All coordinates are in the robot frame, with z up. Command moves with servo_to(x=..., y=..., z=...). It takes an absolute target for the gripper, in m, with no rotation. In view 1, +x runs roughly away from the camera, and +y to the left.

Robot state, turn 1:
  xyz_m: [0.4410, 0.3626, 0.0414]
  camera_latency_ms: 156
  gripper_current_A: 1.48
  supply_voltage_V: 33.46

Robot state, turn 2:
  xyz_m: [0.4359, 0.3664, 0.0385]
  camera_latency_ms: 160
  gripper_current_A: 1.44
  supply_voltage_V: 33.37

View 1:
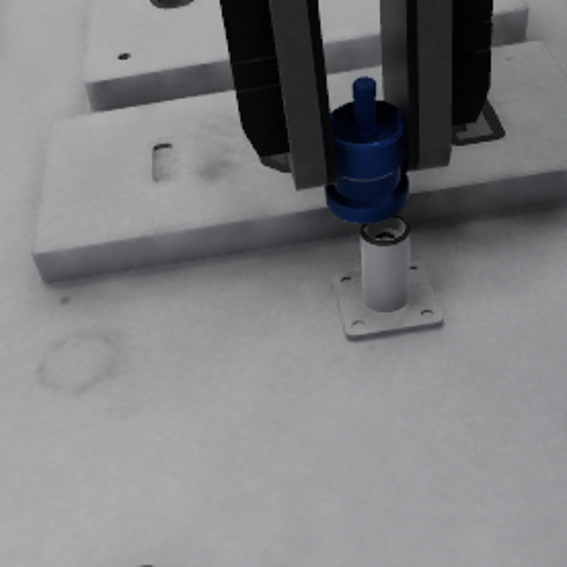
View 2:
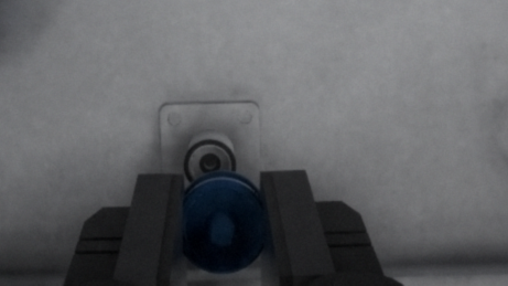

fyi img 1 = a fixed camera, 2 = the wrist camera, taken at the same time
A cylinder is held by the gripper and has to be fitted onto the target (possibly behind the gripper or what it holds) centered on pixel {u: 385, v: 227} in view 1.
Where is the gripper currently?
[0.4359, 0.3664, 0.0385]
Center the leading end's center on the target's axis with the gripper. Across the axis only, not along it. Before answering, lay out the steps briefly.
Now at [0.4359, 0.3664, 0.0385]
Move by [-0.0075, -0.0022, 0.0000]
x: 0.4359 - 0.0075 = 0.4284
y: 0.3664 - 0.0022 = 0.3642
z: 0.0385 + 0.0000 = 0.0385
So: servo_to(x=0.4284, y=0.3642, z=0.0385)
